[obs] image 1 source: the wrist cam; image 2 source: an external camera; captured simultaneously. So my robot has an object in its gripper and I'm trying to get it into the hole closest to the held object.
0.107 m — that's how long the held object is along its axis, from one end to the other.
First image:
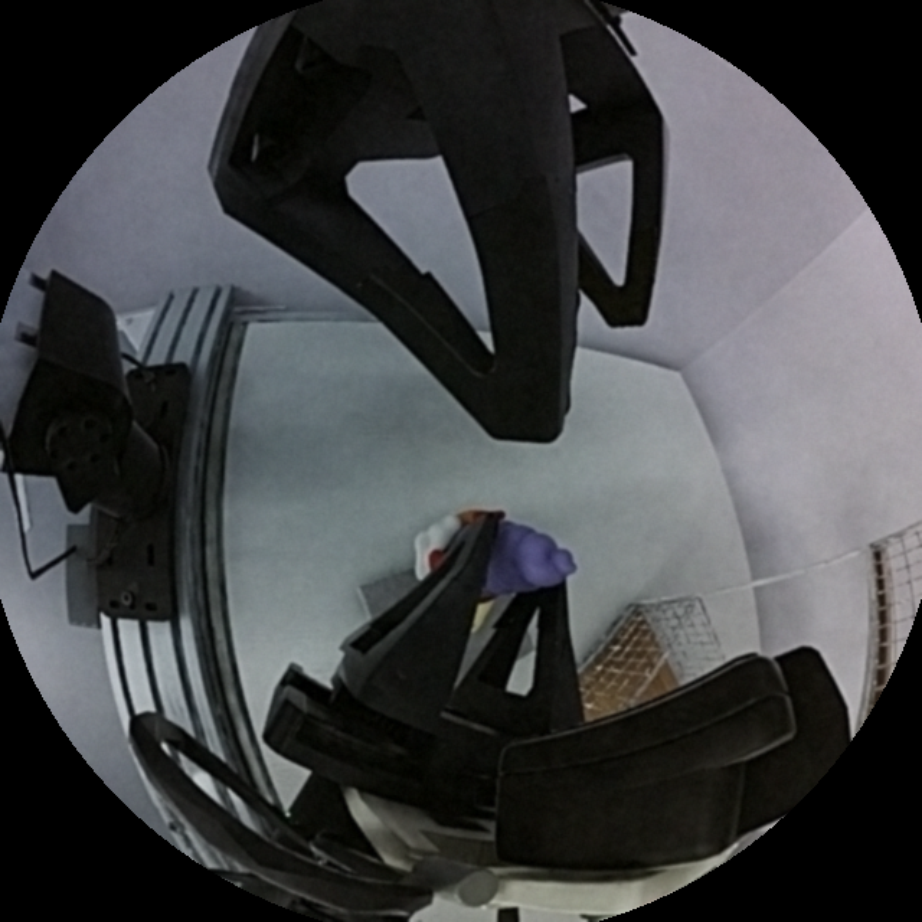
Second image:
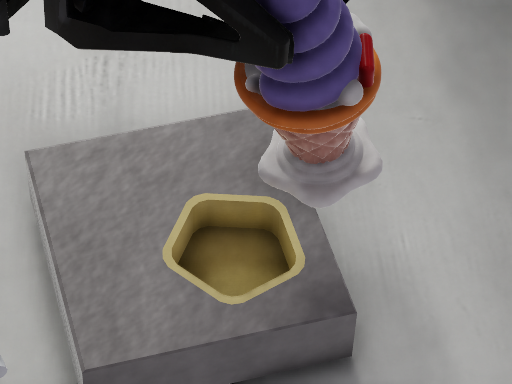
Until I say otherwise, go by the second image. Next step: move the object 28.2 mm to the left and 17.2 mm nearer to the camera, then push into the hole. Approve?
No. Swing the object's back end 8° to the right, pivoting on its leading end. Then make that move, and guide it straight in.
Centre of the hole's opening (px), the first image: (460, 599)
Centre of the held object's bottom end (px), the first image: (445, 555)
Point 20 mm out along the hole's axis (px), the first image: (471, 599)
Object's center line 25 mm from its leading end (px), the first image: (459, 555)
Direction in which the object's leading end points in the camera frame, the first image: [-0.35, 0.26, 0.90]
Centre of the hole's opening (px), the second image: (234, 244)
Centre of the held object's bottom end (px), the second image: (320, 160)
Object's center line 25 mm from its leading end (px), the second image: (314, 110)
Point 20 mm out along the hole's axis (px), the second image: (234, 207)
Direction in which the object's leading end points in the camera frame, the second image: [0.11, 0.65, 0.76]
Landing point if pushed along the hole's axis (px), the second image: (316, 210)
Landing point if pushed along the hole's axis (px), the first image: (433, 560)
